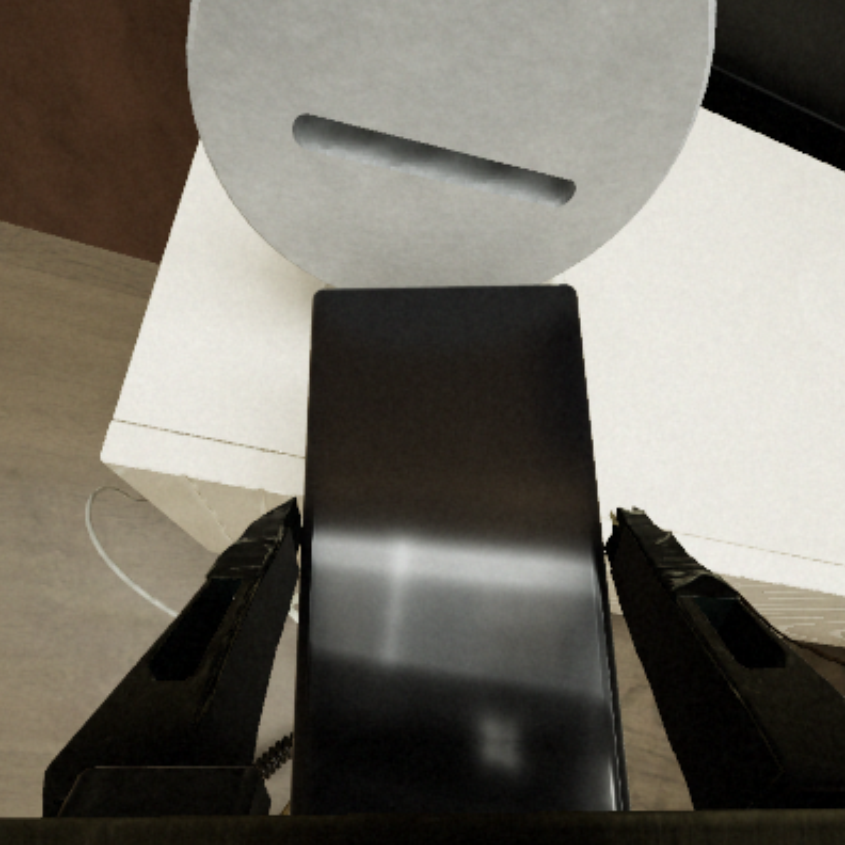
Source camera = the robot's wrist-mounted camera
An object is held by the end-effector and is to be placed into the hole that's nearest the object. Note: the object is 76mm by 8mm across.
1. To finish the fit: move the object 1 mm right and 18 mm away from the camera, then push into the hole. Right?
No. That move goes the wrong way. Twist the object 16° clockwise, as seen from its back end. Move the object 1 mm right and 18 mm towards the camera. Then push it straight in.
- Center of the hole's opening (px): [443, 165]
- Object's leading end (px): [443, 289]
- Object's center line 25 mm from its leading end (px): [446, 368]
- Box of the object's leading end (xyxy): [314, 279, 575, 299]
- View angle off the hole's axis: 42°
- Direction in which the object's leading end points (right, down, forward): [-0.01, -0.97, 0.23]
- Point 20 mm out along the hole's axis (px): [445, 229]

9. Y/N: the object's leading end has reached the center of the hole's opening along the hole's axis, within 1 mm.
No
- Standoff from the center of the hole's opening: 24 mm
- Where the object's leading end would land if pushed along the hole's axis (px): [441, 219]
